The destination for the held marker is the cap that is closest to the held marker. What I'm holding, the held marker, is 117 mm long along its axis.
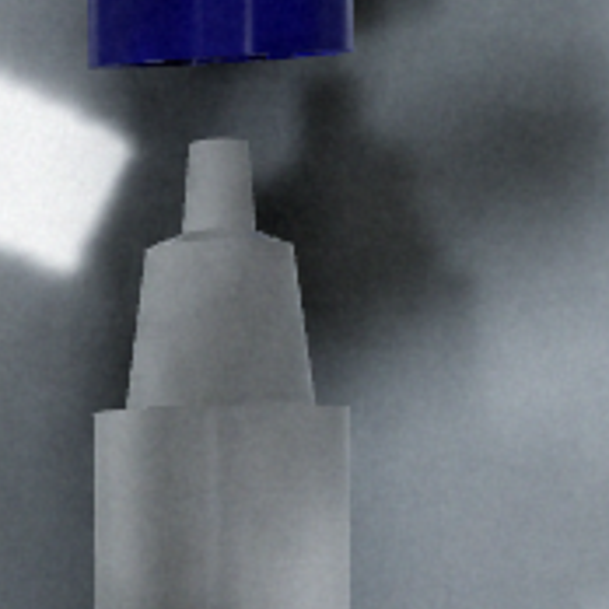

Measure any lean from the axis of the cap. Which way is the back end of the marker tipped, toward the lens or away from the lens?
Toward the lens
